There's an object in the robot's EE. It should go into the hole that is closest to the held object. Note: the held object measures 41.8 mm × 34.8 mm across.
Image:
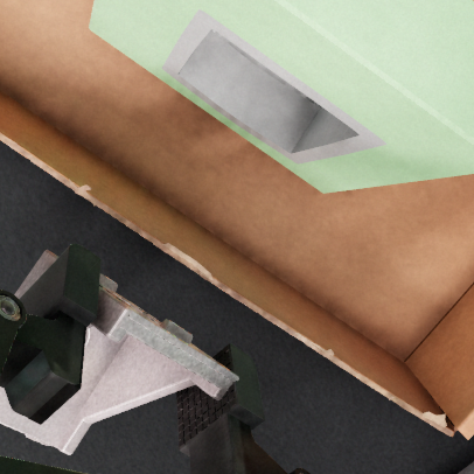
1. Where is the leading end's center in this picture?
(140, 299)
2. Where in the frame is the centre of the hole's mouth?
(256, 101)
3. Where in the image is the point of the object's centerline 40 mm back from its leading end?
(38, 456)
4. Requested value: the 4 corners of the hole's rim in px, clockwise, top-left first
(212, 28), (360, 134), (290, 156), (174, 74)
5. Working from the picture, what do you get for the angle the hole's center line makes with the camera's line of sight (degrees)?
73.0 degrees
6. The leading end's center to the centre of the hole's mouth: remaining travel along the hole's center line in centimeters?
5.11 cm
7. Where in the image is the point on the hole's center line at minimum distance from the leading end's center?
(130, 293)
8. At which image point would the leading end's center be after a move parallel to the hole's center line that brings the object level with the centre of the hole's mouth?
(266, 108)
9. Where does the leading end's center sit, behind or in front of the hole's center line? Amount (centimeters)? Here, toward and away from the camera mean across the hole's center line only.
behind, 0.03 cm
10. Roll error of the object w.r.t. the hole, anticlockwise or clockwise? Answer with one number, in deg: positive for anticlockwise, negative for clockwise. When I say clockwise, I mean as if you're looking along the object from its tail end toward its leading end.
-28.3
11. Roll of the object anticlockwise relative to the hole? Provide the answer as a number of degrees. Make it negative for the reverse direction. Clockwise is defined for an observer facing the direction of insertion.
-28.3
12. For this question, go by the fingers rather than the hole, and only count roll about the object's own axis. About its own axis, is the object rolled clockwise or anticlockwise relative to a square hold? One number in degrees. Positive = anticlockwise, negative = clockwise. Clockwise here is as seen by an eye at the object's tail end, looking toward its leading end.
-13.6
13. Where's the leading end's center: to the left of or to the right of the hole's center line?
right
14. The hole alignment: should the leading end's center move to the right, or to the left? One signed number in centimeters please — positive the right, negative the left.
-0.27
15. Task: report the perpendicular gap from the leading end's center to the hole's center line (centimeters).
0.27 cm
